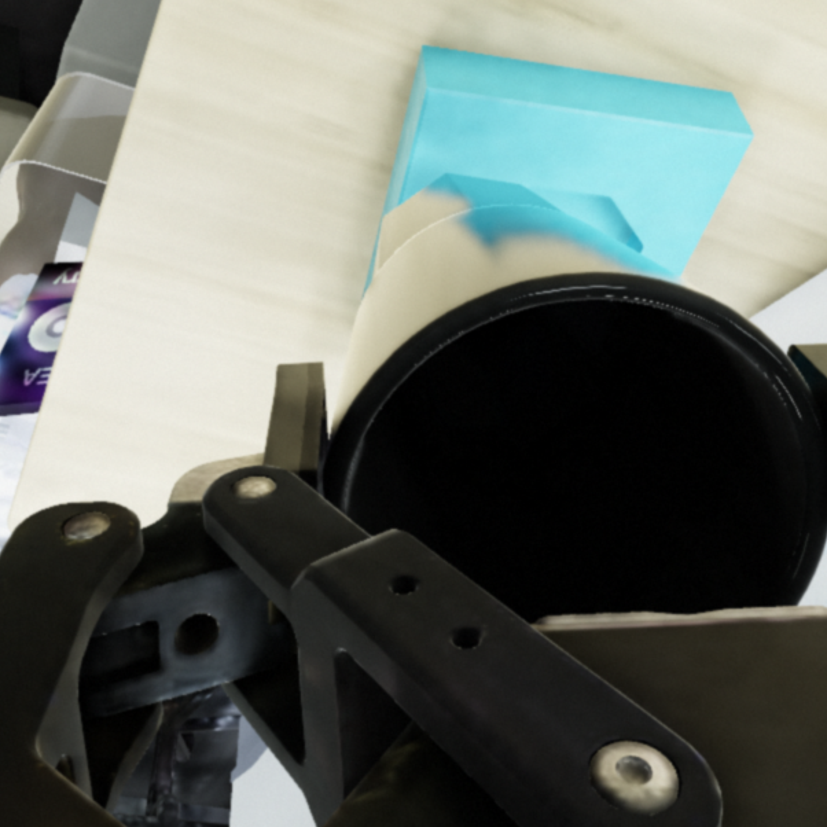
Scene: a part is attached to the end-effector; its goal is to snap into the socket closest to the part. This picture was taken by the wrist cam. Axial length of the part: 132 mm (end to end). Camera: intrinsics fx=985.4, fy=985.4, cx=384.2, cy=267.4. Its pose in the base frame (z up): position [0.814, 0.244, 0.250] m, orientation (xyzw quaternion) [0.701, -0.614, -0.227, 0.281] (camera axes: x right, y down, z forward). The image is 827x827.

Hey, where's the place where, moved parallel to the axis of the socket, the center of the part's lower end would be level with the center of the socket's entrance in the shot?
(457, 204)

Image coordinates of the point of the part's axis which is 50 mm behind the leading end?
(493, 330)

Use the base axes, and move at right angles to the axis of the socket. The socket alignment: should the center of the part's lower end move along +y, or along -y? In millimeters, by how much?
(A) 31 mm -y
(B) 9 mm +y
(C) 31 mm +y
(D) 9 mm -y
A

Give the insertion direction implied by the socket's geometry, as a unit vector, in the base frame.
[0.00, 0.00, -1.00]

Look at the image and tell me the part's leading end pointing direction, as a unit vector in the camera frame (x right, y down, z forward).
[-0.05, -0.29, 0.96]

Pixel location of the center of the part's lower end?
(466, 266)

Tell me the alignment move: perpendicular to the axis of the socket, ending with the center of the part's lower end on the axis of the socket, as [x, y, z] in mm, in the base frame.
[-20.1, -31.1, 0.0]

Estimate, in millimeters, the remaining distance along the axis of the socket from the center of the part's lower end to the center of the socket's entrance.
27 mm

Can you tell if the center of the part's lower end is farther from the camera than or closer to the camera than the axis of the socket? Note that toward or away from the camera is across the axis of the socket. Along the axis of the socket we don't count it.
closer

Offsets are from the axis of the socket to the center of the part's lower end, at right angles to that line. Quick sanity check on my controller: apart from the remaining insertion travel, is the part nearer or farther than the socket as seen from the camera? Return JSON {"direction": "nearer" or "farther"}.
{"direction": "nearer"}

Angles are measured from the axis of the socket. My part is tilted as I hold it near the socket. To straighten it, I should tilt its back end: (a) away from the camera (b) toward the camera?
a

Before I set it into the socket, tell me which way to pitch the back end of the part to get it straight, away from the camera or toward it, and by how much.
Away from the camera by 25°

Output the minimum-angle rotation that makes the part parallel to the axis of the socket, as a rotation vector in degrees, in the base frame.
[2, -25, 0]

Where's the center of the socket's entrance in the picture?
(543, 263)
